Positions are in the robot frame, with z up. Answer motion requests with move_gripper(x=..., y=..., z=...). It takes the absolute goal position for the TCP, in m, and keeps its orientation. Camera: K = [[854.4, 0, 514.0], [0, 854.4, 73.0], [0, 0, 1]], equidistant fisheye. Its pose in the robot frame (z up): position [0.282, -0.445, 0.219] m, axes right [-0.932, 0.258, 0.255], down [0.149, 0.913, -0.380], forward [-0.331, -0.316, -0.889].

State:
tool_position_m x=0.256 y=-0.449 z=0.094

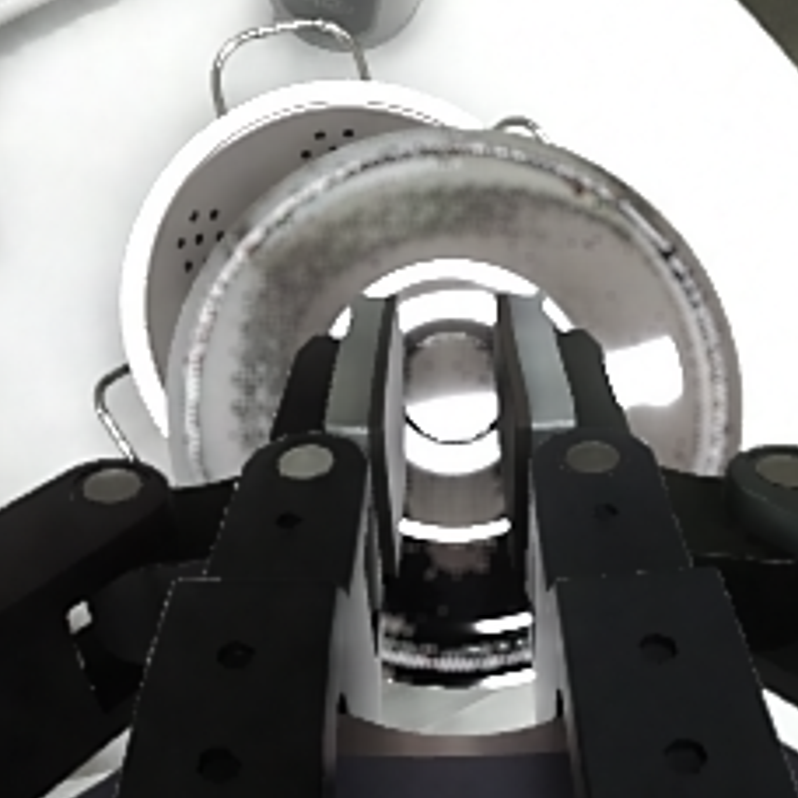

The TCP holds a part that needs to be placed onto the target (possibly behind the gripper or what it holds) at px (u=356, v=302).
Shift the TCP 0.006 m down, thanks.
move_gripper(x=0.256, y=-0.449, z=0.088)
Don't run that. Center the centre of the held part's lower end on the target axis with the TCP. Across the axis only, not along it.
move_gripper(x=0.263, y=-0.473, z=0.094)
